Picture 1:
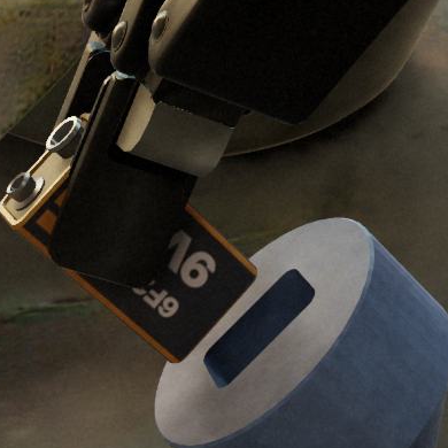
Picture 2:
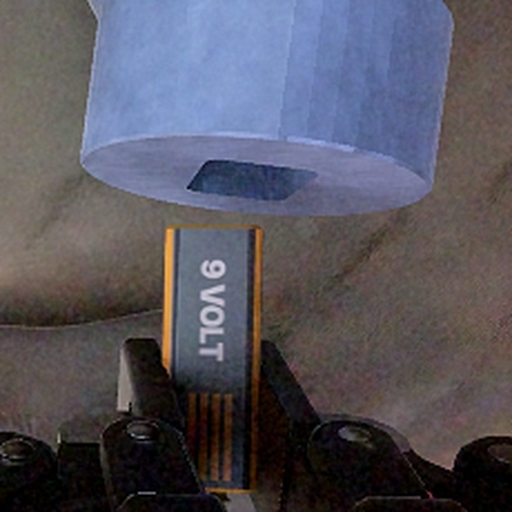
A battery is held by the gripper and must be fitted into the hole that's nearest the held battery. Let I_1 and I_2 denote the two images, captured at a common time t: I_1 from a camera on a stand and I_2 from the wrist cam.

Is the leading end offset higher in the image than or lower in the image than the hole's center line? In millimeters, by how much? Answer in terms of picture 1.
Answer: 4.4 mm lower
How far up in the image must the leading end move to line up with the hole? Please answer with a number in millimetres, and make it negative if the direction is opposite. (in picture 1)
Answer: 4.4
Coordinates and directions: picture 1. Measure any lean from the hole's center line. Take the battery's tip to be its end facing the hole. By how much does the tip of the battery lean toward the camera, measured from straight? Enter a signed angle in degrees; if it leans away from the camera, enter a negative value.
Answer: -6°
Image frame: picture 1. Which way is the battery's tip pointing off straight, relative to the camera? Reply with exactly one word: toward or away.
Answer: away
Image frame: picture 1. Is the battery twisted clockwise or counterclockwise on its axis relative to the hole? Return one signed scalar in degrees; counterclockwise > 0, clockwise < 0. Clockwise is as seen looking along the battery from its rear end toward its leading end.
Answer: 7
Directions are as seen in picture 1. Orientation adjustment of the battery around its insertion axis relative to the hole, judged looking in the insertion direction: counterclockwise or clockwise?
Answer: clockwise
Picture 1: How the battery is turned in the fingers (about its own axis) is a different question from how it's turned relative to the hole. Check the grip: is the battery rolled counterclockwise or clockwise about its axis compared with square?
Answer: Counterclockwise
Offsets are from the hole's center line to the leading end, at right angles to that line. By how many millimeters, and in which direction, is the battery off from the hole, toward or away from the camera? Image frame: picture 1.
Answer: 5.0 mm away from the camera
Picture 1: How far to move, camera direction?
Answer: 5.0 mm toward the camera.
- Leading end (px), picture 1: (205, 307)
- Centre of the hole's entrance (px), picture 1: (257, 327)
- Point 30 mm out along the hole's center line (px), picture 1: (156, 233)
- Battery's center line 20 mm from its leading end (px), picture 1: (139, 248)
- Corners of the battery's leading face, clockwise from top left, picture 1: (231, 249), (263, 273), (177, 369), (149, 340)
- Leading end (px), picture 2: (210, 235)
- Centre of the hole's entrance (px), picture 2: (247, 182)
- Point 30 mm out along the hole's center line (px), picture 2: (225, 350)
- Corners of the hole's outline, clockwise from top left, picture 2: (208, 157), (323, 172), (280, 202), (184, 190)
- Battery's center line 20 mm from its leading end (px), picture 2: (208, 345)
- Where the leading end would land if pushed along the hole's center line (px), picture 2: (217, 184)
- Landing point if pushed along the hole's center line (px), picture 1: (235, 335)
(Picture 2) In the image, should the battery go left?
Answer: No
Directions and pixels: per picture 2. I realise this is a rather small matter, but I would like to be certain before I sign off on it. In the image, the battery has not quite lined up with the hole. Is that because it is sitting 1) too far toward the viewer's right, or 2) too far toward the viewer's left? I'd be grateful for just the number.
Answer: 2
